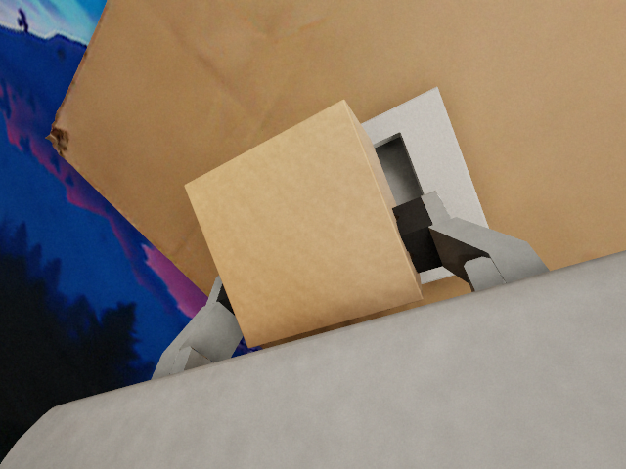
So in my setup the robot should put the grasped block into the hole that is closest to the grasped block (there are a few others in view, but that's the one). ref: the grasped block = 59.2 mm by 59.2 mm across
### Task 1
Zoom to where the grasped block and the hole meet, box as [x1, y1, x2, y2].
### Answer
[120, 60, 490, 430]
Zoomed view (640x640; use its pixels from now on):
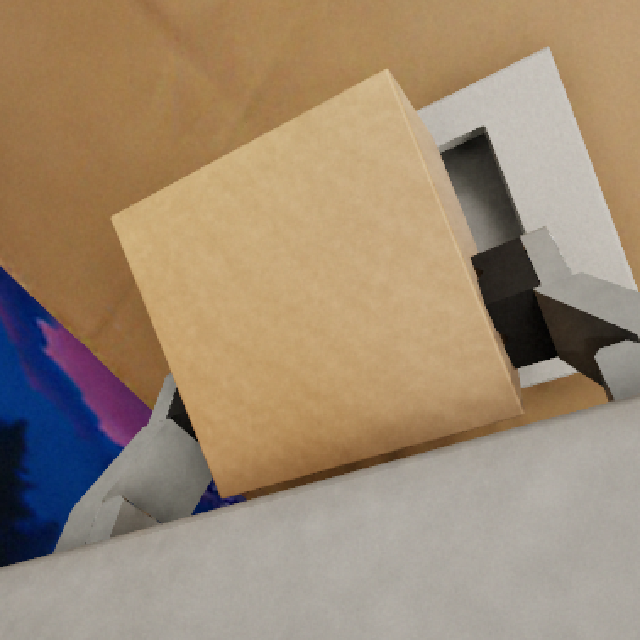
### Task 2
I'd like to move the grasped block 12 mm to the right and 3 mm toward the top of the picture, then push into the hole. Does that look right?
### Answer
No. Swing the grasped block's back end 2.1° to the right and 5.0° toward the bottom of the picture, pivoting on its leading end. Then make that move, and slide it straight in.
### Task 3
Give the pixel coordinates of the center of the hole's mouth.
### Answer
x=423, y=264
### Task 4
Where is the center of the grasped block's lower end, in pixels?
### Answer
x=373, y=280
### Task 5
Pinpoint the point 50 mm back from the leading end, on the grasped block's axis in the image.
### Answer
x=313, y=299
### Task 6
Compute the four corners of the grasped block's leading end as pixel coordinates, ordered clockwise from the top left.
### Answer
x=248, y=224, x=433, y=136, x=515, y=343, x=320, y=406
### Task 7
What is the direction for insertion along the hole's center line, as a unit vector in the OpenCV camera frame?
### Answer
[0.27, -0.20, 0.94]
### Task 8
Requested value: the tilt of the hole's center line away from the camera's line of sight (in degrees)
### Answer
9.7°
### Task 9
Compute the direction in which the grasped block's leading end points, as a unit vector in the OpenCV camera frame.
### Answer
[0.30, -0.12, 0.95]
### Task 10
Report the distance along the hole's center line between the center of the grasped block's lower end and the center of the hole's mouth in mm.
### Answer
Unclear when looking along the axis: about 0 to 17 mm. A side view would help.
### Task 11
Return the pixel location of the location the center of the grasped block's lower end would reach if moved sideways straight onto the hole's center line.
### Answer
x=417, y=271
